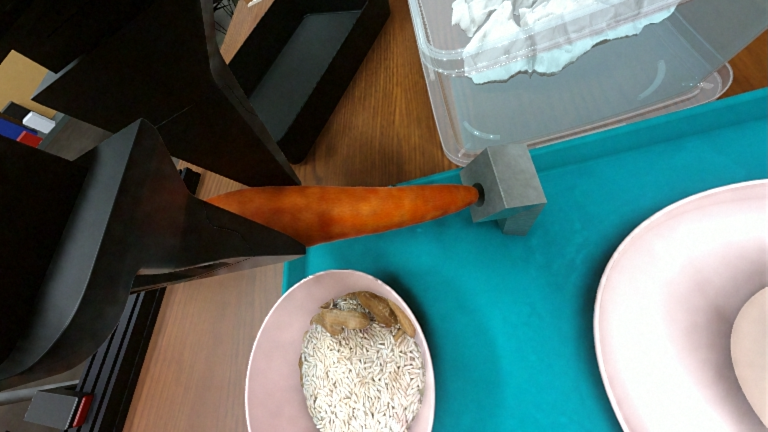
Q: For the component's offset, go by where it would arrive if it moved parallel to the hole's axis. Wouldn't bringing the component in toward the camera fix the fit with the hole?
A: No
